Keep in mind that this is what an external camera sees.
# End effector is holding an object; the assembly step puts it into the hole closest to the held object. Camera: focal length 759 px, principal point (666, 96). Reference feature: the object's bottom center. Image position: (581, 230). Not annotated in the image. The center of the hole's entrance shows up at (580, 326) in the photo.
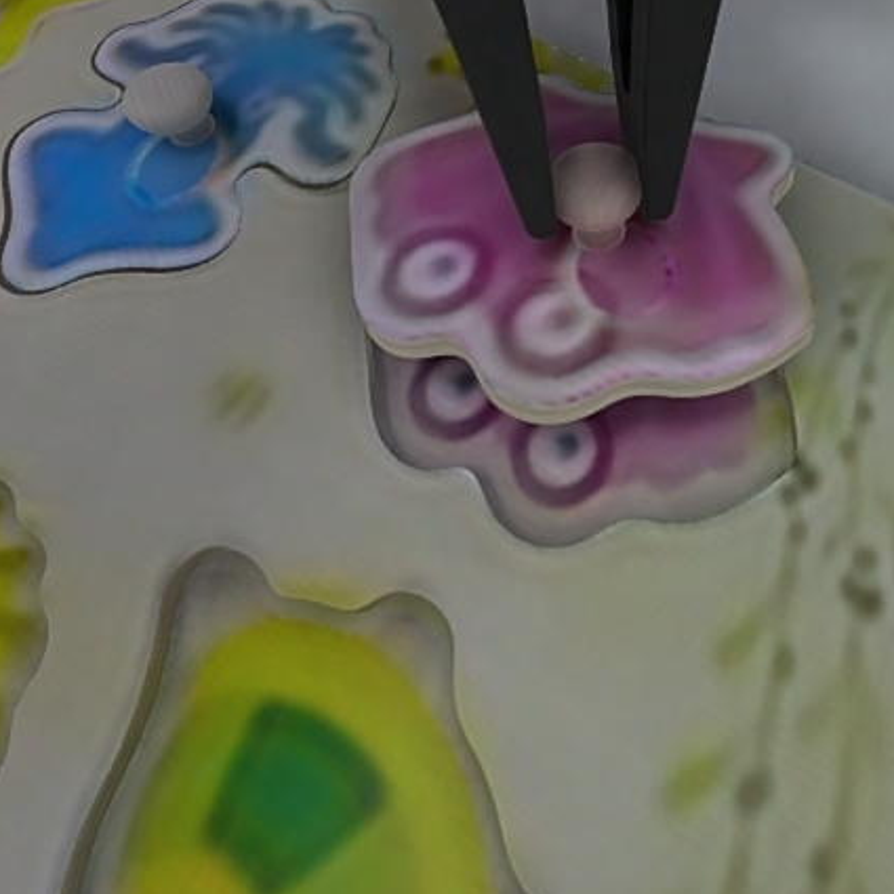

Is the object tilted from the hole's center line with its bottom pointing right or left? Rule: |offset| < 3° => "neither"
neither
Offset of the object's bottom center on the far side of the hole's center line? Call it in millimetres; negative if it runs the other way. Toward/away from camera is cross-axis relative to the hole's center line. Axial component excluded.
8
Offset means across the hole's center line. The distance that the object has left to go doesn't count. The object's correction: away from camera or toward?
Toward the camera.
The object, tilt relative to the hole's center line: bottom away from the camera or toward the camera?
Toward
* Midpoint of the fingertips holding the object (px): (596, 214)
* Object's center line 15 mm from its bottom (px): (572, 150)
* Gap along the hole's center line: 13 mm
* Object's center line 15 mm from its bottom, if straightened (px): (576, 170)
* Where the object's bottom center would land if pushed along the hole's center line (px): (585, 273)
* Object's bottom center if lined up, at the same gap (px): (575, 286)
